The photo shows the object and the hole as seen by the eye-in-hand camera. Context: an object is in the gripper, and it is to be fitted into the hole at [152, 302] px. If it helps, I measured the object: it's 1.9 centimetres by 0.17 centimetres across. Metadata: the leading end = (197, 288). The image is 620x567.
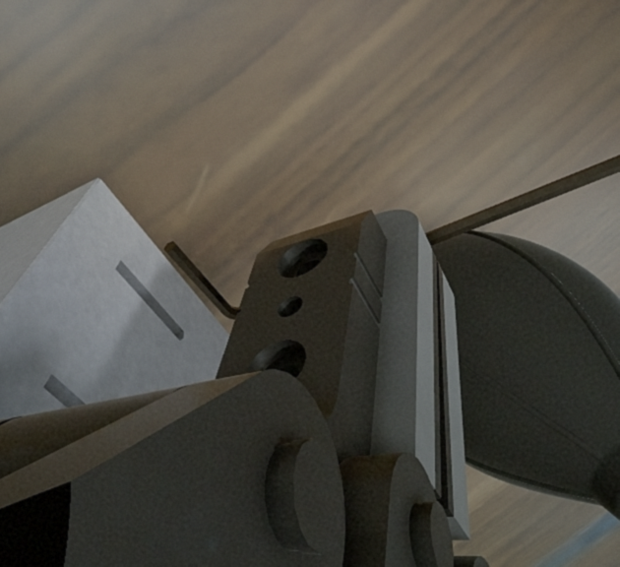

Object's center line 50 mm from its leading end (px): (550, 135)
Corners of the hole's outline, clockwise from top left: (120, 259), (185, 333), (181, 342), (115, 269)
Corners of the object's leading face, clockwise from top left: (160, 246), (229, 316), (229, 324), (159, 255)
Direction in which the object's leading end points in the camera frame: [-0.86, 0.36, 0.37]
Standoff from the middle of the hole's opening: 17.8 mm
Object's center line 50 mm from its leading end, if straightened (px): (572, 171)
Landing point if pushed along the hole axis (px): (114, 314)
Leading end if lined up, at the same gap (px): (231, 278)
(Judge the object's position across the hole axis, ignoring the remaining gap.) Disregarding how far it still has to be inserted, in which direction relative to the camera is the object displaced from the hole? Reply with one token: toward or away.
toward
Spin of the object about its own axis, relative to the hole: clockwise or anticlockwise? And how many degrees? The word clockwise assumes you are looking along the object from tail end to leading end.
Anticlockwise, 11.2 deg
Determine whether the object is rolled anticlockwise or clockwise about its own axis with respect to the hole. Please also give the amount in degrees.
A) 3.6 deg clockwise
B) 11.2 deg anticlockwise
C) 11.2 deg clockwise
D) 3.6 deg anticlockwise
B
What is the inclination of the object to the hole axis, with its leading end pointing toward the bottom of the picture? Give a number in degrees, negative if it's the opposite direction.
5.4
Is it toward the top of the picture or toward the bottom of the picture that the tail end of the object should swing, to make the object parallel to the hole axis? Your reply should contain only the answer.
Down
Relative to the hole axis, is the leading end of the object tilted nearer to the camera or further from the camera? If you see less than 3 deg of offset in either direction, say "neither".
Nearer
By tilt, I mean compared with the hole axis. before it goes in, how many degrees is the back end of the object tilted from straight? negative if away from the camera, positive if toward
-10.0°
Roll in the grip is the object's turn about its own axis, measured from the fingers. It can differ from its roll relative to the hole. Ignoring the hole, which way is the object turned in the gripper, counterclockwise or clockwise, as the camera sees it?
It's turned counterclockwise in the gripper.
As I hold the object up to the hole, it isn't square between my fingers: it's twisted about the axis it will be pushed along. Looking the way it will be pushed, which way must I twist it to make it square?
Clockwise
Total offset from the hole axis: 9.9 mm
